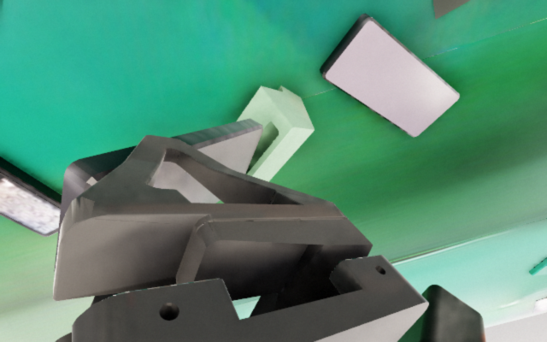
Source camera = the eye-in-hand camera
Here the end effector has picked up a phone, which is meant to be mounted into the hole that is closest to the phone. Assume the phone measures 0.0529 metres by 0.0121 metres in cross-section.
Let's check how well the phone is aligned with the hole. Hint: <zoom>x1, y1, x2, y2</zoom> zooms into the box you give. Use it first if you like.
<zoom>80, 10, 320, 250</zoom>
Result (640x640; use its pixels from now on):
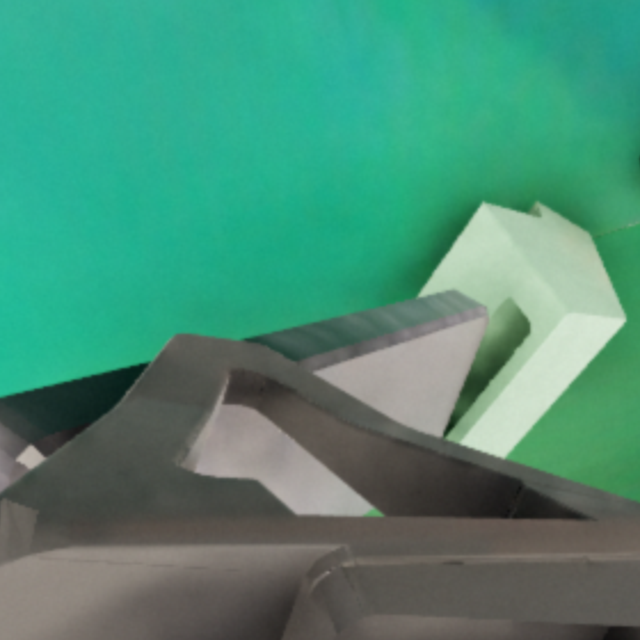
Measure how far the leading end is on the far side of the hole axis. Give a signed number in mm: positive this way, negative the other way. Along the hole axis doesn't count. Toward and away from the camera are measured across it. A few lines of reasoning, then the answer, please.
Leading end at [442, 386], hole at [465, 381]
Gap along the axis ≈ 12.7 mm
Pushed straight in, it lands at [474, 386]
Its miss has a component of 9.0 px toward the camera
Scale that way ≈ 2.71 px/mm
Offset = 9.0 / 2.71 = 3.3 mm
=> -3.3
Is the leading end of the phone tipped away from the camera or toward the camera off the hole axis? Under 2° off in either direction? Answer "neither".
Away
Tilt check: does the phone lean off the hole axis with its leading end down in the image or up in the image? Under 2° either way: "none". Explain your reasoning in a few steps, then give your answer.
Leading end at [442, 386]
50 mm back along its center line: [326, 438]
If it were straight, that would be at [279, 384]
The difference has a component of 52.0 px down in the image
At about 4.74 px/mm, that's 52.0 / 4.74 = 11.0 mm
Its rear end leans asin(11.0 / 50) = 13° that way, so its leading end points up in the image
=> Up
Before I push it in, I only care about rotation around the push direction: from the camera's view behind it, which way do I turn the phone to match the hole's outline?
Clockwise
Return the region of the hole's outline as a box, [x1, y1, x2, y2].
[405, 293, 535, 460]
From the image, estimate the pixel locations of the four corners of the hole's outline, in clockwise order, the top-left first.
[508, 293], [535, 328], [426, 460], [405, 427]
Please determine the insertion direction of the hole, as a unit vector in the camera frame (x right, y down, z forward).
[0.62, -0.04, 0.78]
